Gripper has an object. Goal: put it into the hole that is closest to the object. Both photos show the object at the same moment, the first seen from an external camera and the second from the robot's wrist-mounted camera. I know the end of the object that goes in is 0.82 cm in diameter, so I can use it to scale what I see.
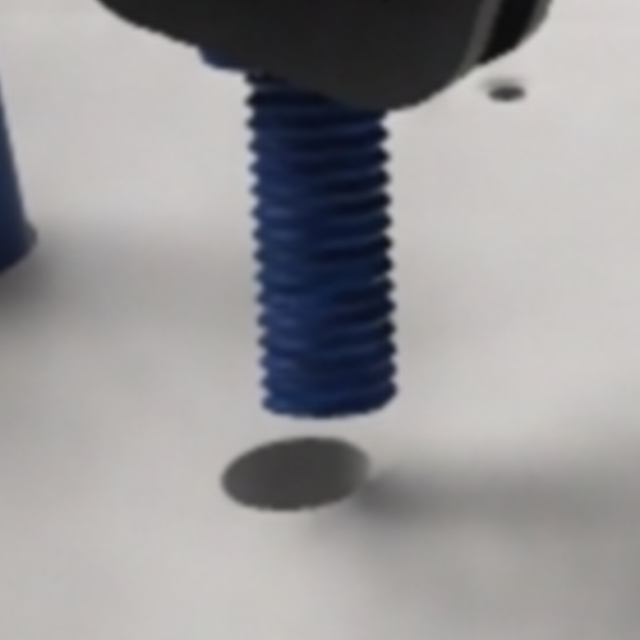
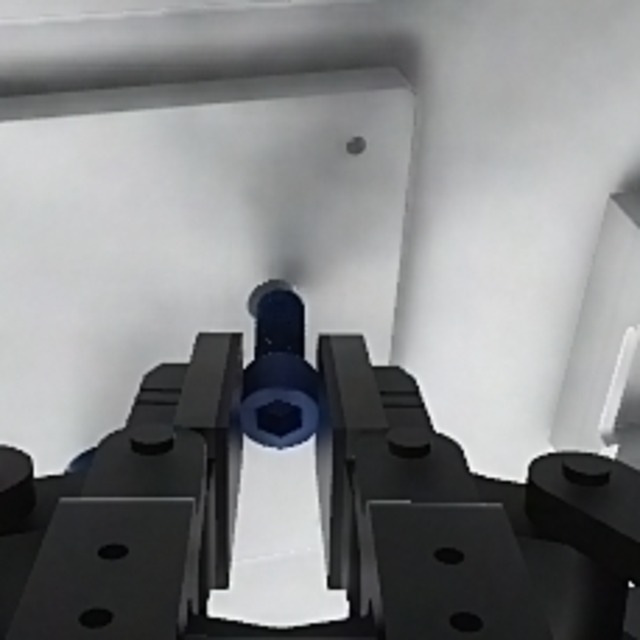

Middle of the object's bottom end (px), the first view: [330, 402]
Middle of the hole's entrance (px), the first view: [297, 472]
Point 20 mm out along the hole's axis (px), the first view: [254, 169]
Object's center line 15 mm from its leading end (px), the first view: [319, 154]
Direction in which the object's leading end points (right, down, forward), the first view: [-0.02, 0.94, 0.33]
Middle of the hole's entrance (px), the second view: [273, 301]
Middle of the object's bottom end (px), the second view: [280, 306]
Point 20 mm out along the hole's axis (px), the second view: [299, 374]
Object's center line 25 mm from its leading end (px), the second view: [279, 404]
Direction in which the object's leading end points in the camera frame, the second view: [0.00, -0.60, 0.80]
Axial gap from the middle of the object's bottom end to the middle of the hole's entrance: 5.0 mm
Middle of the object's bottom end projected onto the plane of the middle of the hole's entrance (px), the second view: [273, 289]
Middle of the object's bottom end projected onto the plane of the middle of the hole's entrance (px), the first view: [339, 474]
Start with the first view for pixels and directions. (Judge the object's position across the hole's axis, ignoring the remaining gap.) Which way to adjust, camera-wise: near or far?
Far.
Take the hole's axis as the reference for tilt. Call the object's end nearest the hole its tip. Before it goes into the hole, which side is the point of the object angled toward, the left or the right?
It's angled toward the left.
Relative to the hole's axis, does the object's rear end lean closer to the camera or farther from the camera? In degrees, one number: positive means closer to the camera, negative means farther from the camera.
-12.0
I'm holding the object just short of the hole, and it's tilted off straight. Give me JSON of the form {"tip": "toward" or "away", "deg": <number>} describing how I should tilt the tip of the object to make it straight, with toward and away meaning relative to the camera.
{"tip": "away", "deg": 12.0}
